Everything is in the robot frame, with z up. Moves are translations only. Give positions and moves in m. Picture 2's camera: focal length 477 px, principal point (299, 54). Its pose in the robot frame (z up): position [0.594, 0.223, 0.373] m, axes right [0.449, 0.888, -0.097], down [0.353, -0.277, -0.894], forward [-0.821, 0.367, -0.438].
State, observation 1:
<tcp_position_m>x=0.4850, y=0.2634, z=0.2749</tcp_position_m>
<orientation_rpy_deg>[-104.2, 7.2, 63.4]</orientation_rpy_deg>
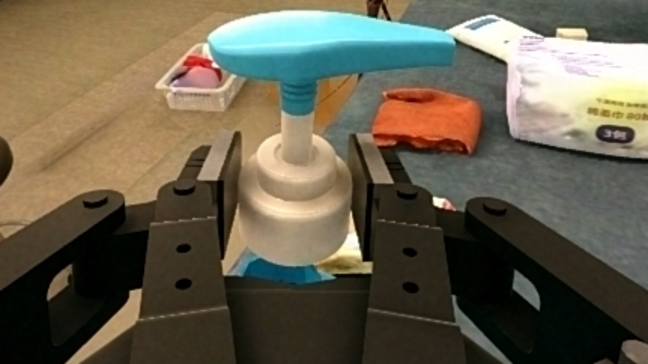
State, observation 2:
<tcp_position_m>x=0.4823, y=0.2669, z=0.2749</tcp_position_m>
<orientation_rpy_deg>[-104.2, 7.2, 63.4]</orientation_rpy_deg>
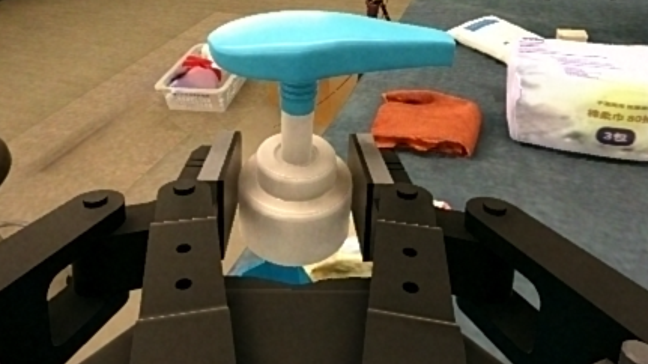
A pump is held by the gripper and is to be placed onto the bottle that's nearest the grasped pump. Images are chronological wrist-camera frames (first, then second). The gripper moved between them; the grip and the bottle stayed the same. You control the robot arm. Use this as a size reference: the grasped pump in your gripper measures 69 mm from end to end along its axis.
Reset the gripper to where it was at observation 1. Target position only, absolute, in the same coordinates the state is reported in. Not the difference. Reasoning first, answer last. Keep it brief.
Now at x=0.4823, y=0.2669, z=0.2749
Move by x=0.0027, y=-0.0035, z=0.0000
x: 0.4823 + 0.0027 = 0.4850
y: 0.2669 - 0.0035 = 0.2634
z: 0.2749 + 0.0000 = 0.2749
Final answer: x=0.4850, y=0.2634, z=0.2749
